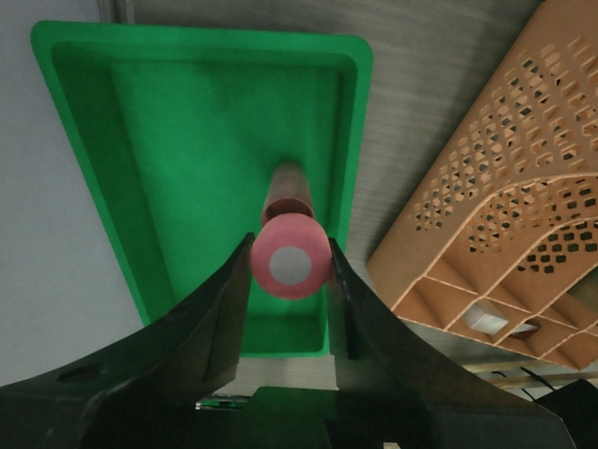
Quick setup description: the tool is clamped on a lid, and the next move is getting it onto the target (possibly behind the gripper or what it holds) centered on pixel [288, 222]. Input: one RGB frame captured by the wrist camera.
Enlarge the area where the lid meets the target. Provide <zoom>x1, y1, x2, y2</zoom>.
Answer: <zoom>230, 160, 350, 280</zoom>
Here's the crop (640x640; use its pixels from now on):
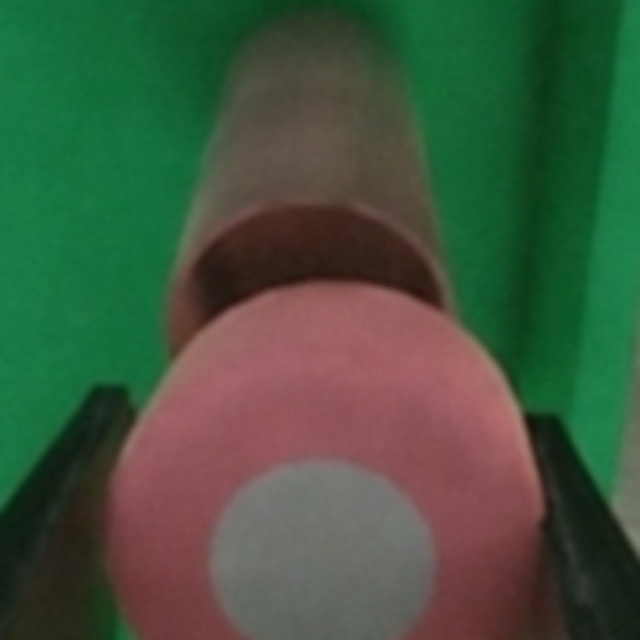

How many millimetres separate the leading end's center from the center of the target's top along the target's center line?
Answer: 34.6 mm

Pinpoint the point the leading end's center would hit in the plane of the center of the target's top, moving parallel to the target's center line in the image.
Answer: (334, 332)

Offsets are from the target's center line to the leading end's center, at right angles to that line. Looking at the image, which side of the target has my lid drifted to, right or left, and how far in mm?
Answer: Right, 3.2 mm

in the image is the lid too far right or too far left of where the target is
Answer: too far right

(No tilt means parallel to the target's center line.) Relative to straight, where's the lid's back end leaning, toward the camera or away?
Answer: It's leaning toward the camera.

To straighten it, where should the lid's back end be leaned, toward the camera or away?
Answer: It should be leaned away from the camera.

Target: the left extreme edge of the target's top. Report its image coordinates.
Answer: (162, 330)

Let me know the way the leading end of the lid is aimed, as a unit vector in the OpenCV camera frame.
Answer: [0.02, -0.28, 0.96]

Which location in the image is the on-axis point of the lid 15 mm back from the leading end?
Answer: (328, 522)

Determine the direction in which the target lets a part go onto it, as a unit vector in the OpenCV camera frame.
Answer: [-0.03, -0.46, 0.89]

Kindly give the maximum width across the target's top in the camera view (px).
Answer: 296

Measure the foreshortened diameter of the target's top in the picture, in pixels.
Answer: 262

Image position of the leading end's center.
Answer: (335, 468)

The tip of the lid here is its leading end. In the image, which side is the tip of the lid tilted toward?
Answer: Right

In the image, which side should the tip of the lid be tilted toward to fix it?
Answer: Left

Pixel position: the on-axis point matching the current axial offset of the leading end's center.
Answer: (307, 467)

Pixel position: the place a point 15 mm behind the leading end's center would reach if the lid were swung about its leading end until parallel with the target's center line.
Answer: (336, 546)
